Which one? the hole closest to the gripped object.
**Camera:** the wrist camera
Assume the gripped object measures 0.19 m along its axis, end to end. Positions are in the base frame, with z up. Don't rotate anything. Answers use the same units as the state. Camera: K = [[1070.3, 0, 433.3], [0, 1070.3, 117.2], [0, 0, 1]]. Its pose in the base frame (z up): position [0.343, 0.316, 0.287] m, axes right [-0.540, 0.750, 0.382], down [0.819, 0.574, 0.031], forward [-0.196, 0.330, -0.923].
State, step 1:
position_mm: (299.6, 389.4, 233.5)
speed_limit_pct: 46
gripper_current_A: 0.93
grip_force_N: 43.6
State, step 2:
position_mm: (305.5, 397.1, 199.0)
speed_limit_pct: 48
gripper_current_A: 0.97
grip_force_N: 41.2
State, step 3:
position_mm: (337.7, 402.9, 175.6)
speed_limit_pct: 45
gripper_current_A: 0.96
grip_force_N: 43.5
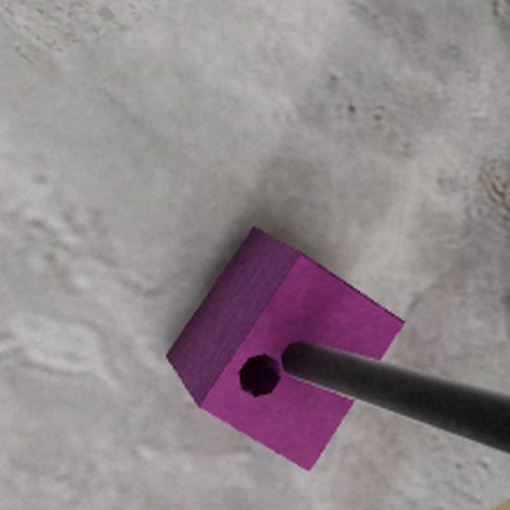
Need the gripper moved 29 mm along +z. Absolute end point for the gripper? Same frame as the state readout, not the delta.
(337.7, 402.9, 204.6)
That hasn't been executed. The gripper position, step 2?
(305.5, 397.1, 199.0)
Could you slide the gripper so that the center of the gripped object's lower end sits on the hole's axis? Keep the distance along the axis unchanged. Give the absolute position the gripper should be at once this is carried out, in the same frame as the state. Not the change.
(345.3, 399.1, 175.6)
